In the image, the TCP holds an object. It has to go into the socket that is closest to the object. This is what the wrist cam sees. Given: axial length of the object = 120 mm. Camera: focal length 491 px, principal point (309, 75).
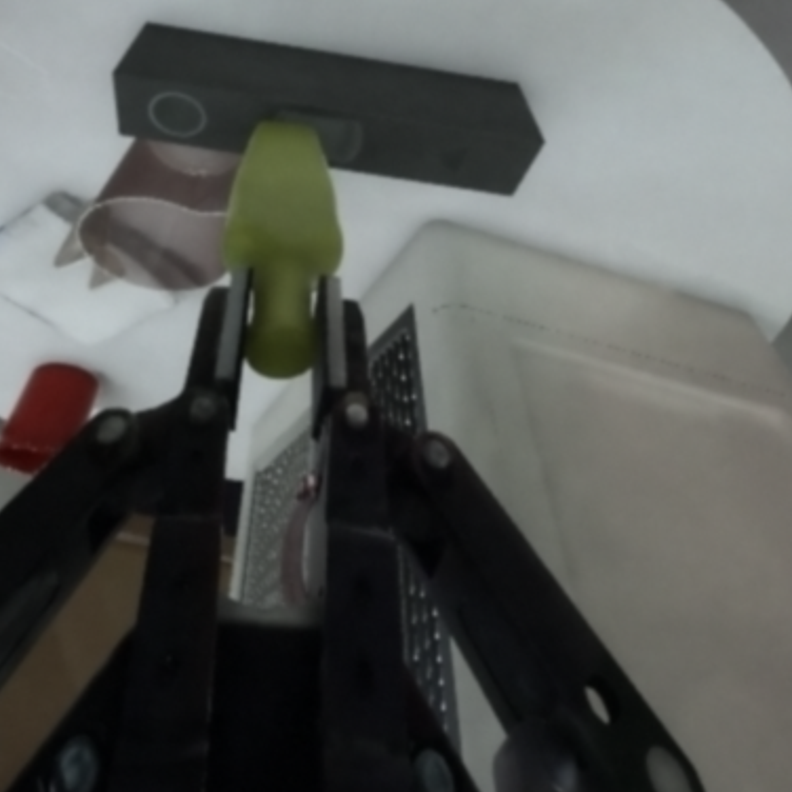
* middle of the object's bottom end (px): (284, 142)
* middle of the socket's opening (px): (316, 137)
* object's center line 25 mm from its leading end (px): (284, 169)
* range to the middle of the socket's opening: 25.4 cm
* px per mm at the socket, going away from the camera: 1.4
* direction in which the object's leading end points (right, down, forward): [-0.04, -0.36, 0.93]
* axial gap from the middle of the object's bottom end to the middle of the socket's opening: 5.9 mm
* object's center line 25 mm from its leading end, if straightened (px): (278, 180)
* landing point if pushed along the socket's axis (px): (285, 134)
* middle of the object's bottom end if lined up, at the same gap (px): (315, 145)
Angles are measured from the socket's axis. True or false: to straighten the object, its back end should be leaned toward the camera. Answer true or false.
false
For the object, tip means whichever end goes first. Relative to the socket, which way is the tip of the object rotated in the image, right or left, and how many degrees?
Left, 4.8 degrees
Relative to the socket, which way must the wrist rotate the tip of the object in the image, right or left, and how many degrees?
Right, 4.8 degrees
